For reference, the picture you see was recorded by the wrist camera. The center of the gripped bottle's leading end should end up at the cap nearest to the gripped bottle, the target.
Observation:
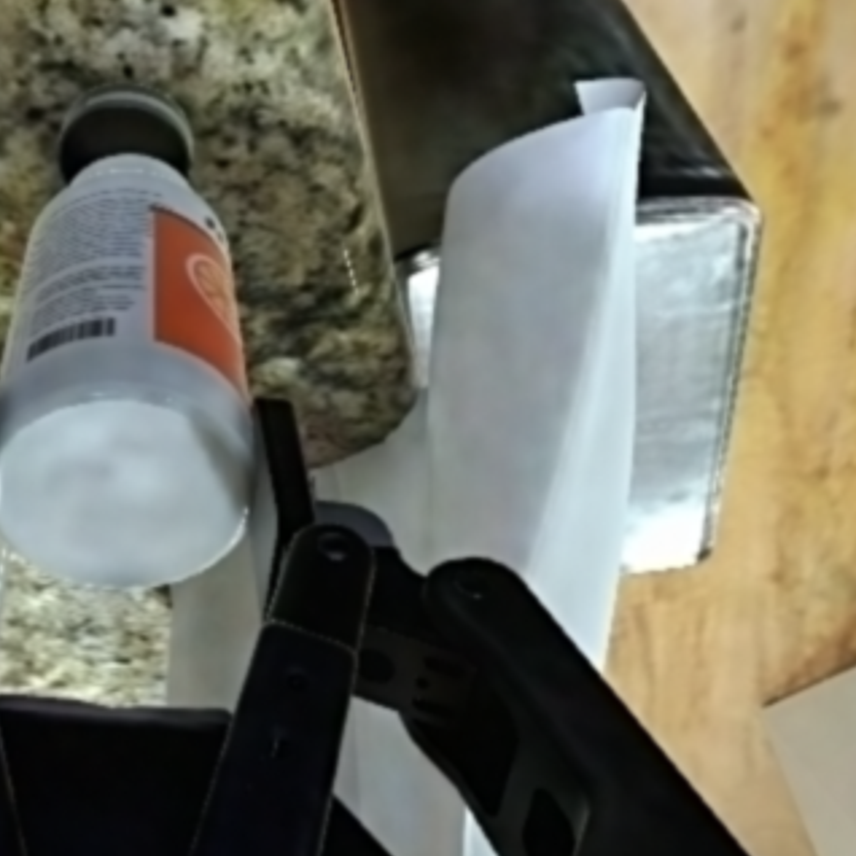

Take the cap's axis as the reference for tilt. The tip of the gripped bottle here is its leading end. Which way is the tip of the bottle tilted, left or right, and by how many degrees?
Left, 2 degrees

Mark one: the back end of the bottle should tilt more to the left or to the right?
left

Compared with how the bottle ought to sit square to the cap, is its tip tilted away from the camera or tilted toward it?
Away from the camera

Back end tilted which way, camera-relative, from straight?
Toward the camera.

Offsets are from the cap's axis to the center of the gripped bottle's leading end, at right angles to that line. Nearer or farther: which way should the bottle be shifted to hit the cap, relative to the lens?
Farther

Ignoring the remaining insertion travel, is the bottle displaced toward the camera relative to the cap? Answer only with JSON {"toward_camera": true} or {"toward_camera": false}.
{"toward_camera": true}

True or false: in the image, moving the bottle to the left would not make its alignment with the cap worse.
True

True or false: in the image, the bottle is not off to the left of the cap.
True

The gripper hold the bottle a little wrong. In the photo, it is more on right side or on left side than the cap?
Right side
